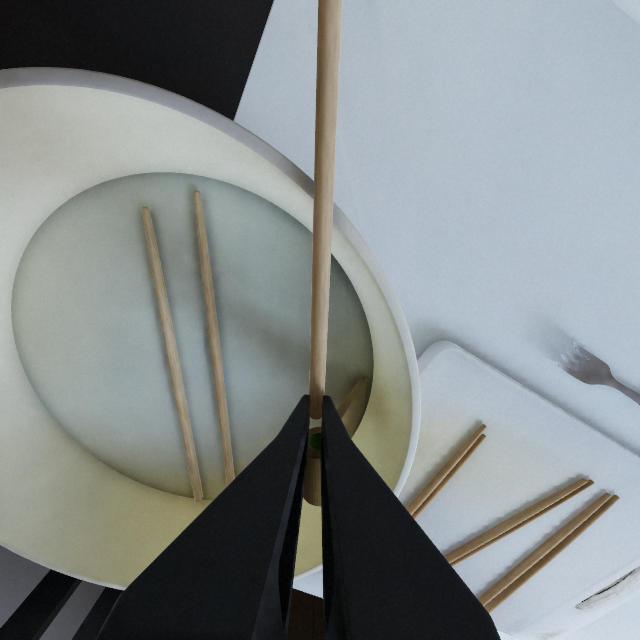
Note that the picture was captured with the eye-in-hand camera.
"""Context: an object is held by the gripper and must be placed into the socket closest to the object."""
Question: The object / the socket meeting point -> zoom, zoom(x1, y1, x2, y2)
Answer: zoom(230, 340, 360, 470)
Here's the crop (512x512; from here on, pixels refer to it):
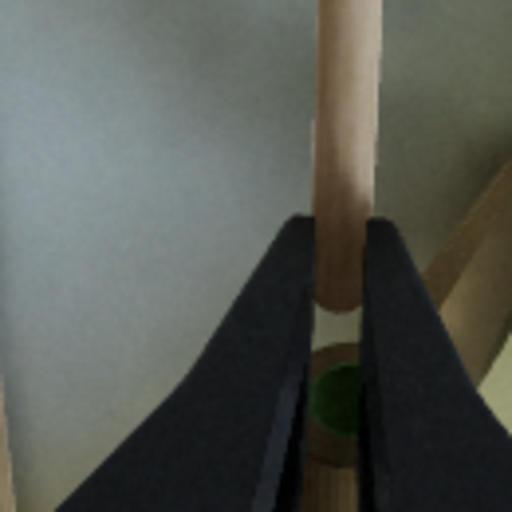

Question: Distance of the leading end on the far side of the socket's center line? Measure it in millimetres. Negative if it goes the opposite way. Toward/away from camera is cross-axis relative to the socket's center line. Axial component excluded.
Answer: -0.1

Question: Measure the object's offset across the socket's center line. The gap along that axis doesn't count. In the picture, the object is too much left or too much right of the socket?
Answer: Too much left

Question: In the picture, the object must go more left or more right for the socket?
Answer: More right

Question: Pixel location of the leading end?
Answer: [338, 296]

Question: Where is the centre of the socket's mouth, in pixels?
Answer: [355, 398]

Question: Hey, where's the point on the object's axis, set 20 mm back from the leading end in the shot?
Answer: [343, 147]

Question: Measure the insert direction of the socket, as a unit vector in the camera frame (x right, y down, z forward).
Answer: [-0.03, 0.95, 0.30]

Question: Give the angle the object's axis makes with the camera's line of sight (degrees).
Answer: 50 deg

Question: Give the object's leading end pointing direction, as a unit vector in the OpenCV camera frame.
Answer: [-0.03, 0.95, 0.30]

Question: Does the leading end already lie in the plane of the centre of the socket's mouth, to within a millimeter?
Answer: No

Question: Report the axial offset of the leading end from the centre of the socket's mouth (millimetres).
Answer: 15.1 mm

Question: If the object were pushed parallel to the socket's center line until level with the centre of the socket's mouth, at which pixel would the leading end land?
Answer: [335, 398]

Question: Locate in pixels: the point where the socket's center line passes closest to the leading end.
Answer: [358, 296]

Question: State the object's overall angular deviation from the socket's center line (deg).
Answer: 0 deg
